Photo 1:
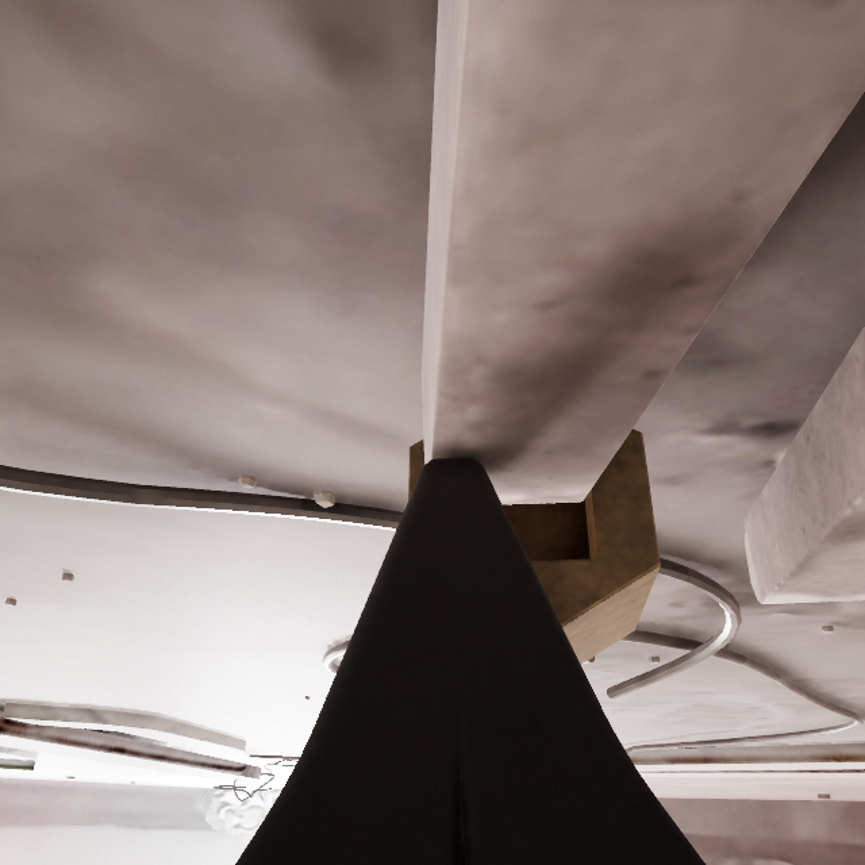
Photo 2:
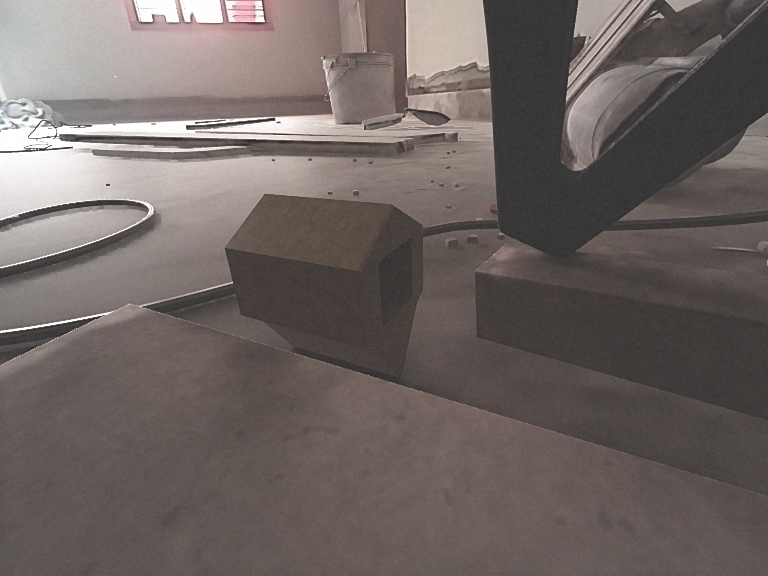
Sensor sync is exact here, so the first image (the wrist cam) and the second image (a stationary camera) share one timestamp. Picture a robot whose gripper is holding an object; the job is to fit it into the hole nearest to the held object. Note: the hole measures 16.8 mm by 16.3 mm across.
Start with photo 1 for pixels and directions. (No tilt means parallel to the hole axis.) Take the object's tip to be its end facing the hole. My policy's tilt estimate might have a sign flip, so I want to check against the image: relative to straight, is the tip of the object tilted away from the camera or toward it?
The tip is tilted away from the camera.

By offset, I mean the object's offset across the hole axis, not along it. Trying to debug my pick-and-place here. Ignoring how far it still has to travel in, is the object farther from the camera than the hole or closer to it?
Closer

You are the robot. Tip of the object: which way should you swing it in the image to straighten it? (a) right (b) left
a

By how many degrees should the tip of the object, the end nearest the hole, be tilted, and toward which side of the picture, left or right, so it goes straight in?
10.4° to the right

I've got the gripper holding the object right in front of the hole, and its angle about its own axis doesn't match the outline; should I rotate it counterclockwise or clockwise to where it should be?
Rotate it 2.3° clockwise.

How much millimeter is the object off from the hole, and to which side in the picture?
2.1 mm to the left

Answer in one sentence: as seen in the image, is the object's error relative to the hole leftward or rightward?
Its error is leftward.

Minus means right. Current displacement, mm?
2.1 mm
